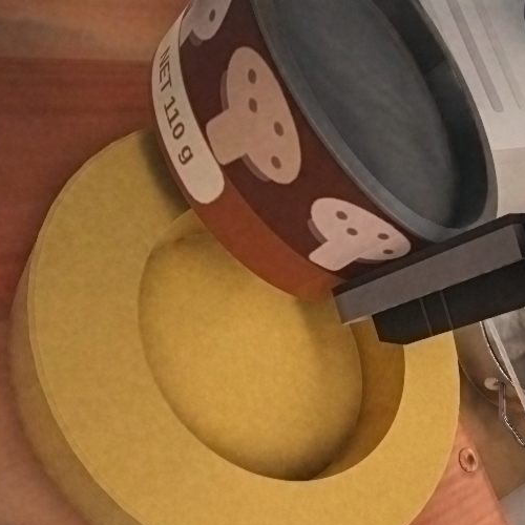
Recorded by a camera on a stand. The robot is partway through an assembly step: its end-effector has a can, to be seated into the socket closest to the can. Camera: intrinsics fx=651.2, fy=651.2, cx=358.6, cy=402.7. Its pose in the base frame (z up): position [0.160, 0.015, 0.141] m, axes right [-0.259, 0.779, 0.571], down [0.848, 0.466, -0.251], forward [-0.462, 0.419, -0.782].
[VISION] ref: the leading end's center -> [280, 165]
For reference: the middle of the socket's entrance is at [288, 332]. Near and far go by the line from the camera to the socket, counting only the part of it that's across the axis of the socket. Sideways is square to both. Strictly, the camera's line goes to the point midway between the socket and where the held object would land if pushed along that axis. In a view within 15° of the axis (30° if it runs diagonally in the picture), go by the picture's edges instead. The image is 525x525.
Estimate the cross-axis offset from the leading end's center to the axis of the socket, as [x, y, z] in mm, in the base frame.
[24.2, 19.8, 0.0]

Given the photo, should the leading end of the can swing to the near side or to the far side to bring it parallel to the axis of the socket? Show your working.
If it were straight, the can would be seen about 45° from end-on
It's seen about 57° from end-on
Its tail end leans 57 - 45 = 12° to the far side, so its leading end points to the near side
Final answer: far side

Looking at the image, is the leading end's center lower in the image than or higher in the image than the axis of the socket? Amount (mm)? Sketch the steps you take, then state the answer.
Leading end at [280, 165], socket at [288, 332]
Gap along the axis ≈ 15.2 mm
Pushed straight in, it lands at [248, 201]
Its miss has a component of 123.8 px toward the top of the picture
Scale that way ≈ 4.64 px/mm
Offset = 123.8 / 4.64 = 26.7 mm
Final answer: 26.7 mm higher

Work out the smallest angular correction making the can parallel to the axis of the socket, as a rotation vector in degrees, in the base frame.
[10, 10, 0]

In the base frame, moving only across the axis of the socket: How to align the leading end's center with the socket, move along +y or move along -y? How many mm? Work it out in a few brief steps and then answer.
Move toward the bottom of the picture ≈ 26.7 mm, along [0.33, 0.94, 0.00]
Move to the far side ≈ -16.2 mm, along [-0.94, 0.33, 0.00]
y: 26.7 × 0.94 + -16.2 × 0.33 = 19.8 mm
Final answer: 19.8 mm +y

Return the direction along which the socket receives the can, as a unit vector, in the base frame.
[0.00, 0.00, -1.00]

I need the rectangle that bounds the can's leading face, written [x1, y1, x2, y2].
[146, 25, 379, 303]

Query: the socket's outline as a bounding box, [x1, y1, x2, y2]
[137, 195, 404, 480]

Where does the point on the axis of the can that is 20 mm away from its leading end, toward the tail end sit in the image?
[351, 109]

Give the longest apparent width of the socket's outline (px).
305

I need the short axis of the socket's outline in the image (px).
245

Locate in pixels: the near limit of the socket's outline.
[190, 432]

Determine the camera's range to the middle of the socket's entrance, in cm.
14.5 cm

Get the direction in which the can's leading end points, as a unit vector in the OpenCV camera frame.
[-0.73, 0.30, 0.61]

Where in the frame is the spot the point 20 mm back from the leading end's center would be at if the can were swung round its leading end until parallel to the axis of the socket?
[333, 106]

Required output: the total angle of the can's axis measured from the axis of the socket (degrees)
14
